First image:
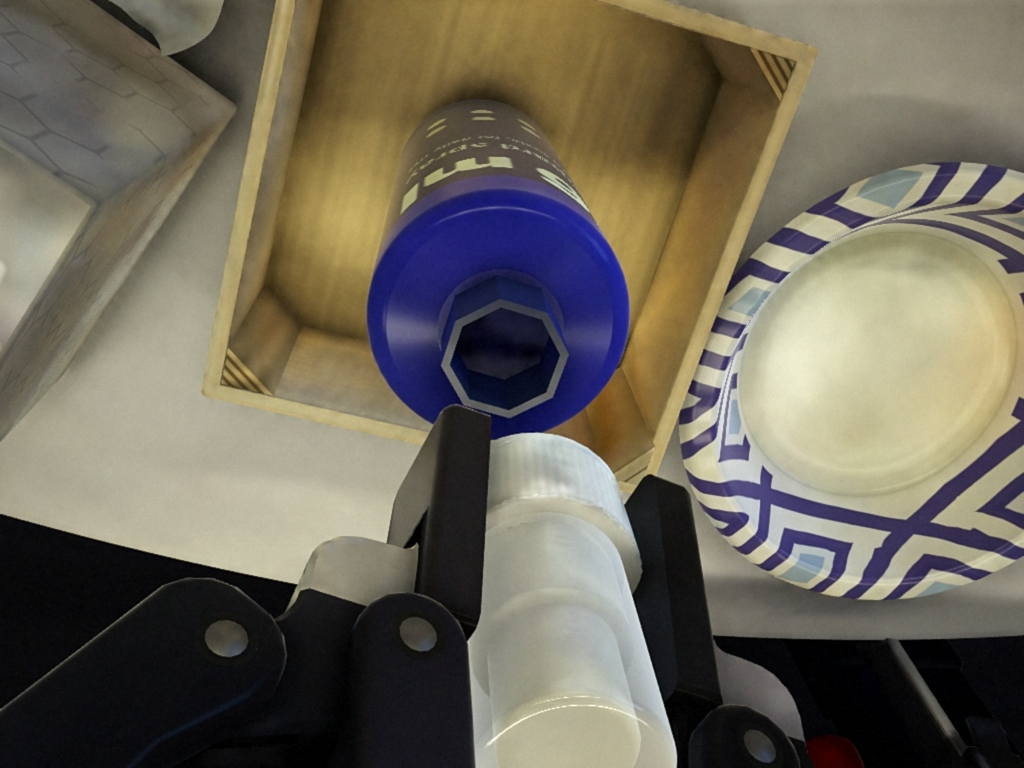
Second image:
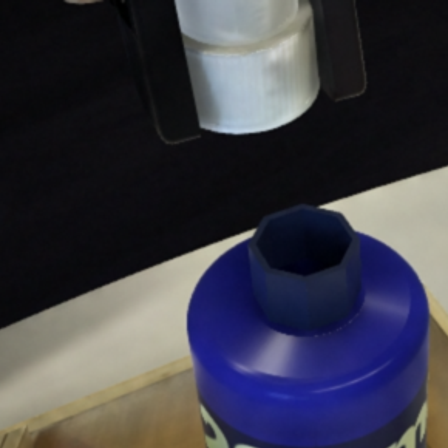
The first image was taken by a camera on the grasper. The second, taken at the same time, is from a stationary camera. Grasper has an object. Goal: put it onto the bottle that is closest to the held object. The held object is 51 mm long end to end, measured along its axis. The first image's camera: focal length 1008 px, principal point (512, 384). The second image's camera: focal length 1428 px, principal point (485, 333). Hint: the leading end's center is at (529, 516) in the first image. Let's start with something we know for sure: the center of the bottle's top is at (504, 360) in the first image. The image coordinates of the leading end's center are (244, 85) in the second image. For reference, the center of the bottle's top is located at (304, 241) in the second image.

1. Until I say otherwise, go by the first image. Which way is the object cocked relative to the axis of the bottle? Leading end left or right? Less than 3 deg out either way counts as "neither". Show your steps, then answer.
Leading end at (529, 516)
30 mm back along its center line: (551, 646)
If it were straight, that would be at (547, 643)
The difference has a component of 3.1 px right
At about 8.31 px/mm, that's 3.1 / 8.31 = 0.4 mm
Its back end leans asin(0.4 / 30) = 1° that way, so its leading end points left
So: neither
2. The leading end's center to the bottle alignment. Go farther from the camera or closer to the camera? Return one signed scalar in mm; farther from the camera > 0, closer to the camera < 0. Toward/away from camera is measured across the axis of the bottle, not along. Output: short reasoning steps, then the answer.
The first image: leading end at (529, 516), bottle at (504, 360)
The second image: leading end at (244, 85), bottle at (304, 241)
Let g be the gap along the axis, d the offset away from the first image's camera, and s the offset to the right in the first image
s ≈ 0.4 mm
In the first image it looks 23.4 mm out along the axis: 0.37 g + 0.93 d = 23.4
In the second image it looks 29.3 mm out along the axis: 0.72 g + 0.47 d - 0.51 s = 29.3
Solving: g = 33.2 mm, d = 12.0 mm
So: -12.0
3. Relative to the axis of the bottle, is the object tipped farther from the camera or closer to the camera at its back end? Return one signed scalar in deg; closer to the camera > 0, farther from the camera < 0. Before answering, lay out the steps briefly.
If it were straight, the object would be seen about 31° from end-on
It's seen about 32° from end-on
Its back end leans 32 - 31 = 1° farther from the camera, so its leading end points closer to the camera
So: -1
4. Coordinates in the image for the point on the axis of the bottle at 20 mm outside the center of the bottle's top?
(511, 407)
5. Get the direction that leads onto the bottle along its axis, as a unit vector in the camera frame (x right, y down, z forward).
[-0.06, -0.39, 0.92]
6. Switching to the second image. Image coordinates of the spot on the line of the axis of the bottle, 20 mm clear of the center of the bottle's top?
(299, 165)
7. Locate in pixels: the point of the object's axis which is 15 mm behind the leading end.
(236, 18)
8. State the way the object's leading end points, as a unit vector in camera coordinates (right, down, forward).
[-0.02, 0.67, 0.74]
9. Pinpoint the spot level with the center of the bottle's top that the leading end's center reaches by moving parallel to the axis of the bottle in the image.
(257, 217)
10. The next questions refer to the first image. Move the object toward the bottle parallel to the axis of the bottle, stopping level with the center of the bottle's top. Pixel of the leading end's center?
(515, 421)
